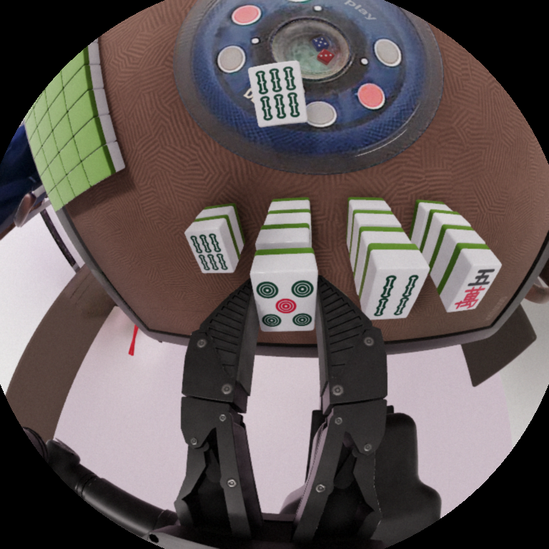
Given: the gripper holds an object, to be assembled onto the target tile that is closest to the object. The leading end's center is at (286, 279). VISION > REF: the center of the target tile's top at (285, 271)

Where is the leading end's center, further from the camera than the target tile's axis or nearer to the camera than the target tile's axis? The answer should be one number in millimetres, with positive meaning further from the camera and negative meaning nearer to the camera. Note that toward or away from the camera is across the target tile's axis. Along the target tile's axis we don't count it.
-0.4

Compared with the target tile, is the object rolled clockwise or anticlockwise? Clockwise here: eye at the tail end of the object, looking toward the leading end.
Clockwise

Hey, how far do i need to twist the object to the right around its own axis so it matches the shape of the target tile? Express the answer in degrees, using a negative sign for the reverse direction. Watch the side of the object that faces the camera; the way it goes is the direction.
-2.2

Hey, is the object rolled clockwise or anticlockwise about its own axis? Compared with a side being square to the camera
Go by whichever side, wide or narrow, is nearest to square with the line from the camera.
Anticlockwise

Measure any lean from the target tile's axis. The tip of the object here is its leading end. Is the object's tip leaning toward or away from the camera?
It's leaning away from the camera.

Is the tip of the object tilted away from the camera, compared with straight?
Yes

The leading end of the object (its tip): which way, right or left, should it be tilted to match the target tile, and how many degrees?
Right, 4.0°

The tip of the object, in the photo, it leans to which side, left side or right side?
left

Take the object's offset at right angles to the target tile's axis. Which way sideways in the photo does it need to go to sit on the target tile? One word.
left

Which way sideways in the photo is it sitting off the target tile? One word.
right
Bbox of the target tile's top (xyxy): [253, 241, 310, 294]
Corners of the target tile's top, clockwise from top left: (253, 243), (309, 241), (310, 294), (266, 294)
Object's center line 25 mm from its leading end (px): (285, 306)
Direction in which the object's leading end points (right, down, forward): [0.06, -0.59, 0.81]
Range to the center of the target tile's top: 14.4 cm
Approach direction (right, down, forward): [0.14, -0.68, 0.72]
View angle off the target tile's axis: 42.4 degrees
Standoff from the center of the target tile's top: 9.0 mm
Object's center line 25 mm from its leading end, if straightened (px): (282, 309)
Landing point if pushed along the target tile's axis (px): (287, 271)
